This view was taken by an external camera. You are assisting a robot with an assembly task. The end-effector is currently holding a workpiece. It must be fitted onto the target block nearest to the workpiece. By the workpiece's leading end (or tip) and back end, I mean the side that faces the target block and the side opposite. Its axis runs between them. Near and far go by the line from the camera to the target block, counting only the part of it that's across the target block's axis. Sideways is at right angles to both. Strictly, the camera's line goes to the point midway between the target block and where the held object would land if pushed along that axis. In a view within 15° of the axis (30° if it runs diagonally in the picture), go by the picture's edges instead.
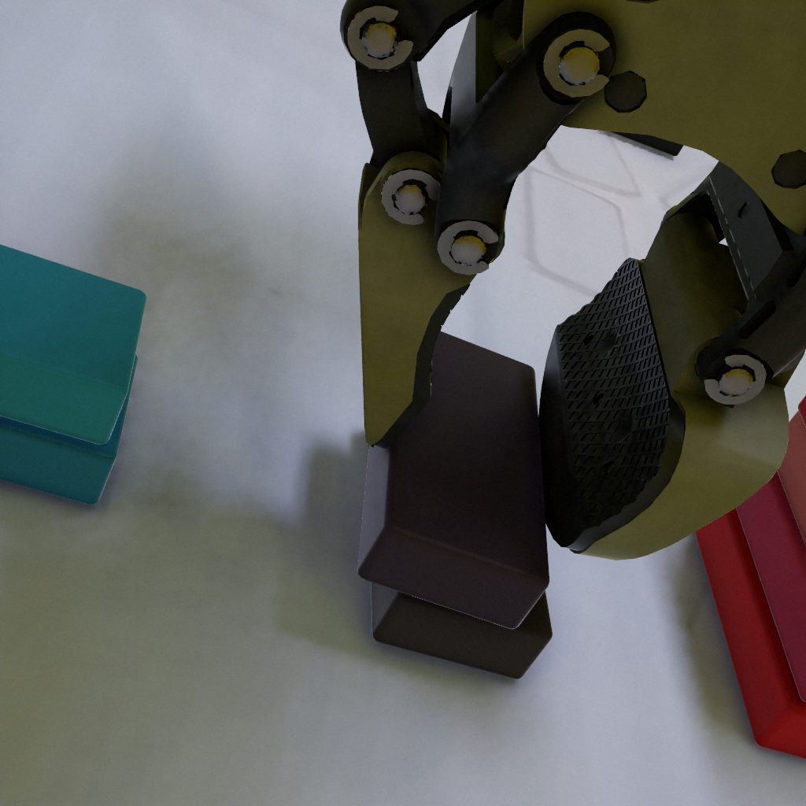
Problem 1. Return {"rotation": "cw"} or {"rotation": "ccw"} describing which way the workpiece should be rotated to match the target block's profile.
{"rotation": "ccw"}

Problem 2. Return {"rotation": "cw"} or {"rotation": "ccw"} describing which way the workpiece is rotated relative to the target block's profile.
{"rotation": "cw"}

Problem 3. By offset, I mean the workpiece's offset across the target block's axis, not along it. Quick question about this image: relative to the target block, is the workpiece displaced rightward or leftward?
It's displaced leftward.

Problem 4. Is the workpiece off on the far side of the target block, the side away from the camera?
No

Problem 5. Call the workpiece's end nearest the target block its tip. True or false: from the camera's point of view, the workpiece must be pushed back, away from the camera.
True
